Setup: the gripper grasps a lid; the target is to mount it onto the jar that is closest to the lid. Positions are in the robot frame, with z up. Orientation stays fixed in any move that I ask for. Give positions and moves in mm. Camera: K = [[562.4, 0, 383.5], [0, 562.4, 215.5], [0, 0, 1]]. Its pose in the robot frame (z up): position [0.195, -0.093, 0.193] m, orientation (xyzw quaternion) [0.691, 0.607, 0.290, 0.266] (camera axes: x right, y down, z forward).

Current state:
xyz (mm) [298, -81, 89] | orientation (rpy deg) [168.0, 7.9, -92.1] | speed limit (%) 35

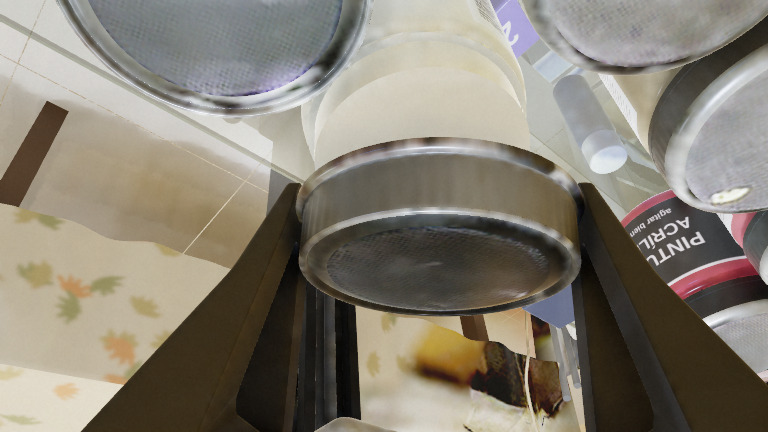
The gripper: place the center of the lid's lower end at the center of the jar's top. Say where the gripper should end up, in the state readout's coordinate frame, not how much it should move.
[299, -82, 66]
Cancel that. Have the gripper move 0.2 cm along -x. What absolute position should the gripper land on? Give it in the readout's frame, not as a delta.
[296, -81, 89]
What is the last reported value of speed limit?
35%
